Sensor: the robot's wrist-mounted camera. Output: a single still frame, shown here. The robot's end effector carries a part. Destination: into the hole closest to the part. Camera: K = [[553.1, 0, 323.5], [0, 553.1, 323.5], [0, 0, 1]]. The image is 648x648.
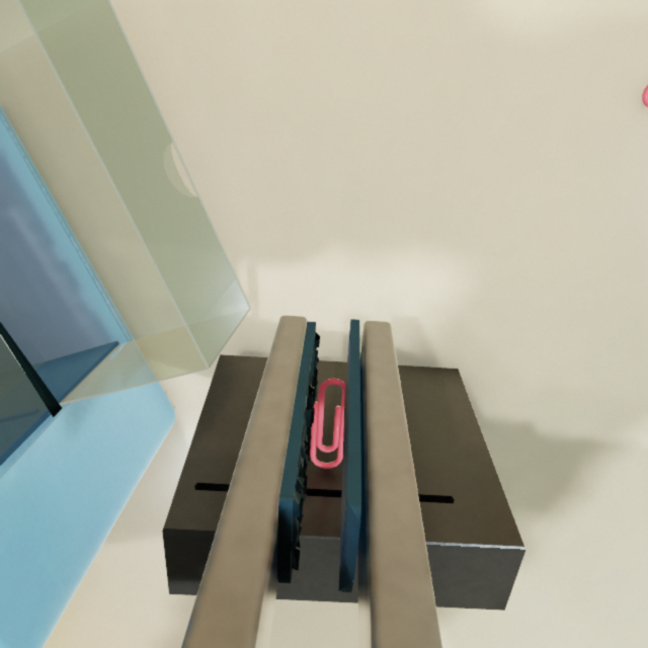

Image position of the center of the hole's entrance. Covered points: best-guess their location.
[325, 493]

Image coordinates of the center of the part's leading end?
[325, 467]

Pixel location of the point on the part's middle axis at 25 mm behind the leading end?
[330, 393]

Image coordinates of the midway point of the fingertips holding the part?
[333, 355]

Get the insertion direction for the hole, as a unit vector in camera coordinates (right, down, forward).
[-0.06, 0.88, 0.48]

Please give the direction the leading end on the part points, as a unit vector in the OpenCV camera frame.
[-0.04, 0.84, 0.54]

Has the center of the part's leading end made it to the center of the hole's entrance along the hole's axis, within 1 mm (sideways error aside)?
Yes

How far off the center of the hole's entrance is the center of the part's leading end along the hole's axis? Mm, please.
1 mm

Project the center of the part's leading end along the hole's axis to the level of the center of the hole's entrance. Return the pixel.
[325, 469]

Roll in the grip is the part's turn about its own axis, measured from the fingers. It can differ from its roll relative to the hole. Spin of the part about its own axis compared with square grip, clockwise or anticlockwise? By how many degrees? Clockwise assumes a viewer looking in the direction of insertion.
Anticlockwise, 2°

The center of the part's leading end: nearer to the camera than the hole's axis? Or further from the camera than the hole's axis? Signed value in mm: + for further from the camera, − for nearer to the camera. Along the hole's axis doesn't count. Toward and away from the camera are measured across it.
+8

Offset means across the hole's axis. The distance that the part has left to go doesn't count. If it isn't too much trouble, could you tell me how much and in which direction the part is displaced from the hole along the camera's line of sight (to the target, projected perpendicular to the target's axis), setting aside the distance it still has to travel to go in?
8 mm away from the camera

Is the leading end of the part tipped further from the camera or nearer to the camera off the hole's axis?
Further

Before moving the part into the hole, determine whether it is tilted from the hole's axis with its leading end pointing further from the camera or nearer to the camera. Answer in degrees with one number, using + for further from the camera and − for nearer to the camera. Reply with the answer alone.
+4
